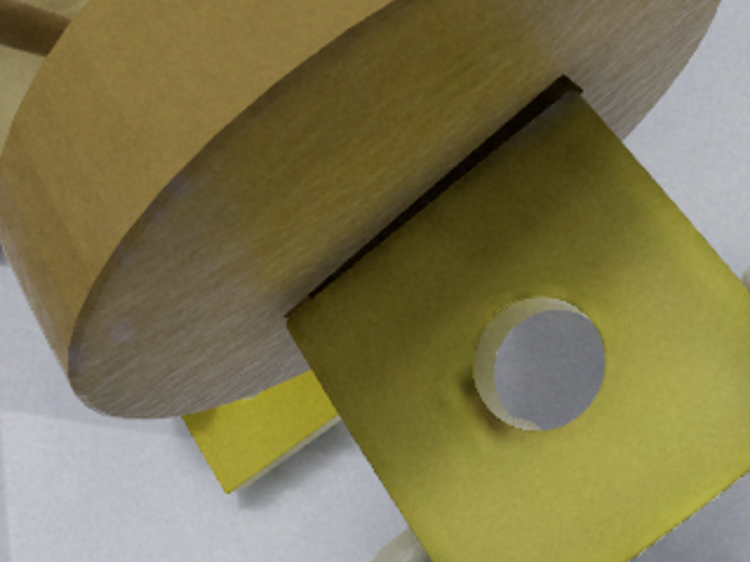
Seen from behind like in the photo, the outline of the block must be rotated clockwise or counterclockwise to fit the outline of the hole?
counterclockwise
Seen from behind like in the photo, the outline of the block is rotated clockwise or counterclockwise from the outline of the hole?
clockwise
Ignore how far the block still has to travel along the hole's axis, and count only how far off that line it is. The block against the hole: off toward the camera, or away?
toward the camera
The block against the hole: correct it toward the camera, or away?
away
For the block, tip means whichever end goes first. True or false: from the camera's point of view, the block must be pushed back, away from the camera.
True
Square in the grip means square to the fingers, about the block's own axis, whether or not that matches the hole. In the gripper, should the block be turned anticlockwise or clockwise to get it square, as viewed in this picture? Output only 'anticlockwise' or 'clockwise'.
anticlockwise
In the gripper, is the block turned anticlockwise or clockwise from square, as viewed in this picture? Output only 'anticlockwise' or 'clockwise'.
clockwise
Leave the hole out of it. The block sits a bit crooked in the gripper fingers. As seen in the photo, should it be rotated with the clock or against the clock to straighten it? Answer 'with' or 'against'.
against
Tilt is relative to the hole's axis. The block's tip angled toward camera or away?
away
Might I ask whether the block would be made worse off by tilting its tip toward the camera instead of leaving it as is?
No
